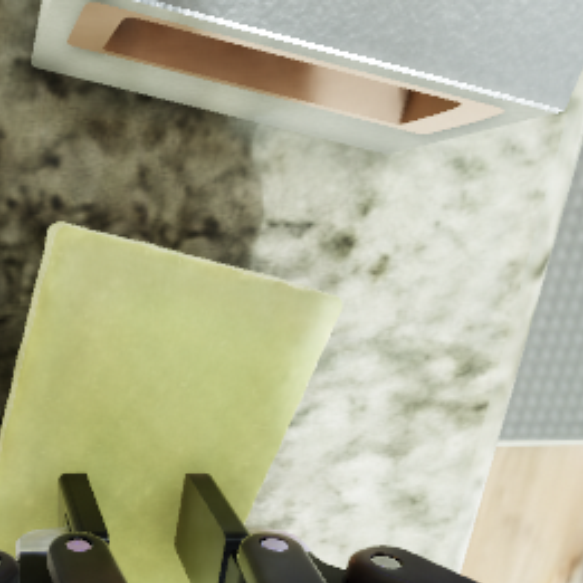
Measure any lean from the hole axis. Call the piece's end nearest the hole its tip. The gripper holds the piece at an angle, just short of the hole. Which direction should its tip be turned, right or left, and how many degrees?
Left, 3.7 degrees
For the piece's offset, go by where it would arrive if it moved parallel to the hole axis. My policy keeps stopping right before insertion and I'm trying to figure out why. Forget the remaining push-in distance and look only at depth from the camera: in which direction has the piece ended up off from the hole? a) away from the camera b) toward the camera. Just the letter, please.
a
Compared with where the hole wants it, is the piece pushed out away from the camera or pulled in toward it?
Pushed out
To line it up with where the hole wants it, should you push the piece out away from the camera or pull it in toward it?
Pull in
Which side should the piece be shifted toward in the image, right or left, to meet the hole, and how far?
Right, 5.9 mm
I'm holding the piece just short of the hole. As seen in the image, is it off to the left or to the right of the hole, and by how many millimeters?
To the left, 5.9 mm
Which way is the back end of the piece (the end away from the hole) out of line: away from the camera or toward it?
Away from the camera
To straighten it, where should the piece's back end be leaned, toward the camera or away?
It should be leaned toward the camera.
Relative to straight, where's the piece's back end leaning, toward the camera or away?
It's leaning away from the camera.
